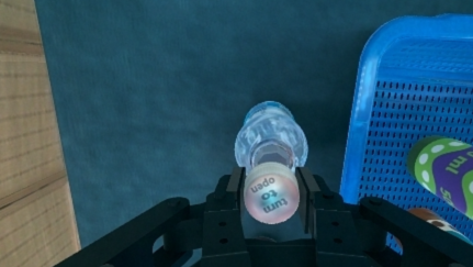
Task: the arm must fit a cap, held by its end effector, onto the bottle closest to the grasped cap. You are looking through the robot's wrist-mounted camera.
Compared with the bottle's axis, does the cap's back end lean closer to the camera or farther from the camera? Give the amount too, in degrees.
0.7° closer

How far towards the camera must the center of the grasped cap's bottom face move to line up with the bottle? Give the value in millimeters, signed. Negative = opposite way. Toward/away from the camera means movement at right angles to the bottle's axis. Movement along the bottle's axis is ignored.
2

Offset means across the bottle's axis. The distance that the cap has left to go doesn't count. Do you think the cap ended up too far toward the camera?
No
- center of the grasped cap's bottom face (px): (270, 186)
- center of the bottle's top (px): (272, 168)
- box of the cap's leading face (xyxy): [244, 161, 297, 211]
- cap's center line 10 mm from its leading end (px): (271, 194)
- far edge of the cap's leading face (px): (272, 211)
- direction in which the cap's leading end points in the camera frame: [0.00, -0.23, 0.97]
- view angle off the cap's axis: 23.2°
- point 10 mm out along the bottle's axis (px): (272, 173)
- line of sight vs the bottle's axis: 20.0°
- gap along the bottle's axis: 25 mm
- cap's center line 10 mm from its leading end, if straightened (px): (271, 194)
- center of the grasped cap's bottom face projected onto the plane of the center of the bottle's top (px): (270, 171)
